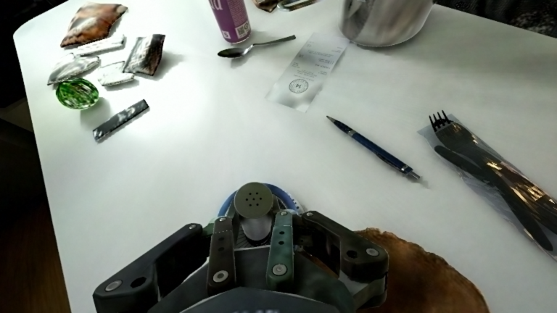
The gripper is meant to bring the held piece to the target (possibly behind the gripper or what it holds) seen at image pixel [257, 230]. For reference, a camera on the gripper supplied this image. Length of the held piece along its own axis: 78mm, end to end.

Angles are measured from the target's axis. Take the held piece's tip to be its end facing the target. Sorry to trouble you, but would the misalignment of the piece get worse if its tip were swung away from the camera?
Yes
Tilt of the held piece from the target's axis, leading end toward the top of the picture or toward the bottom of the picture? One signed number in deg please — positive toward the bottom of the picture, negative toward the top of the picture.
+12
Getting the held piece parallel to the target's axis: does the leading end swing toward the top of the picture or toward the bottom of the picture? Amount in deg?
up, 12 degrees
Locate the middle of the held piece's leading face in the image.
(257,225)
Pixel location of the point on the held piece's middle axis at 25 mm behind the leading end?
(256,219)
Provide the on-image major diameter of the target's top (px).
28 px
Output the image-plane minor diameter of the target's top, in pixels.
25 px
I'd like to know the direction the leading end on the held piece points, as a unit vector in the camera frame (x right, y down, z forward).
[-0.06, 0.57, 0.82]
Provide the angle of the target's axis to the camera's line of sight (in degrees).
16 degrees
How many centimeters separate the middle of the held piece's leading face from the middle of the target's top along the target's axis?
Unclear at this size: about 0.00 to 1.10 cm. A closer look would settle it.
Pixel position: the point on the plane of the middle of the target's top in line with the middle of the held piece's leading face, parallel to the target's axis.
(258,226)
